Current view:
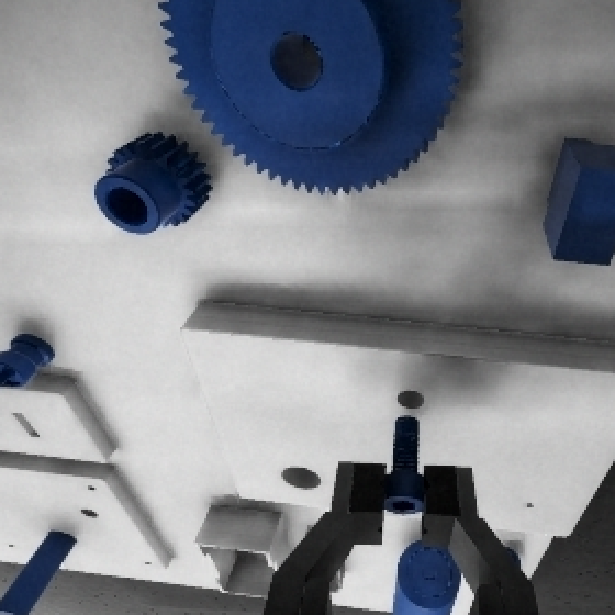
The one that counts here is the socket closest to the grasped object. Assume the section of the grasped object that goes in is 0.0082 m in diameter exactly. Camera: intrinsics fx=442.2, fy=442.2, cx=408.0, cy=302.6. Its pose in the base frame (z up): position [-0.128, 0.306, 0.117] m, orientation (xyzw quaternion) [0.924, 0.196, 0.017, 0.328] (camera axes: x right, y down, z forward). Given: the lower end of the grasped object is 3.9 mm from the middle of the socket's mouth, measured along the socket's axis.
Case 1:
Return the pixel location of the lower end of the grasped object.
(407, 421)
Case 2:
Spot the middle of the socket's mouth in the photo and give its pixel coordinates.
(410, 399)
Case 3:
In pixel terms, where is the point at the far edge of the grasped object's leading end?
(406, 428)
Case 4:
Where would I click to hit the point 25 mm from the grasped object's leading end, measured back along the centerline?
(404, 494)
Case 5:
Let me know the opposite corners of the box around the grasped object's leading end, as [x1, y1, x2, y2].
[394, 414, 419, 428]
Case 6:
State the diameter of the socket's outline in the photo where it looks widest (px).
26 px
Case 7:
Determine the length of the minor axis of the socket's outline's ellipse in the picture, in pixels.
17 px
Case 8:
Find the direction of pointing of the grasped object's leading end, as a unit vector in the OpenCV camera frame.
[0.03, -0.68, 0.74]
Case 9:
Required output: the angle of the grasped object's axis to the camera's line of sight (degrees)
58°
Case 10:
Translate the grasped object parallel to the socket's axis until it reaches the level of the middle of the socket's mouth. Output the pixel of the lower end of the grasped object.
(408, 412)
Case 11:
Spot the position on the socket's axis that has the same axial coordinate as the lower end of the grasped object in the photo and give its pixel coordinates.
(409, 409)
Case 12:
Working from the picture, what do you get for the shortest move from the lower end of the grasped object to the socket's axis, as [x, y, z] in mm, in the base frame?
[-1.7, 6.5, 0.0]
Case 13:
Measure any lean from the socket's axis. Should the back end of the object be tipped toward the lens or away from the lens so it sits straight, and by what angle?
Toward the lens, 4°
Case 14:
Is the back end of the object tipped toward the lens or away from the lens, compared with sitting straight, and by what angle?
Away from the lens, 4°
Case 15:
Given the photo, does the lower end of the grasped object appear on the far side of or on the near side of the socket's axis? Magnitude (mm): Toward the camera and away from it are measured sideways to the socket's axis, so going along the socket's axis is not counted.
far side, 6.7 mm
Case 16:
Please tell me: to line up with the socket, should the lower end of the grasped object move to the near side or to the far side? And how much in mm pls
near side, 6.7 mm
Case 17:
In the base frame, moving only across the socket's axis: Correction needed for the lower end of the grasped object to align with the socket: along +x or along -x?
-x
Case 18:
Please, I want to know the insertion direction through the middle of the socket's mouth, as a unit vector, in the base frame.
[0.00, 0.00, -1.00]
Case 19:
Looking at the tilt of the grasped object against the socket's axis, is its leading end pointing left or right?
left
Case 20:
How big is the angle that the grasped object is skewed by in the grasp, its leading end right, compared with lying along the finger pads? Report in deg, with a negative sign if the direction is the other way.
1
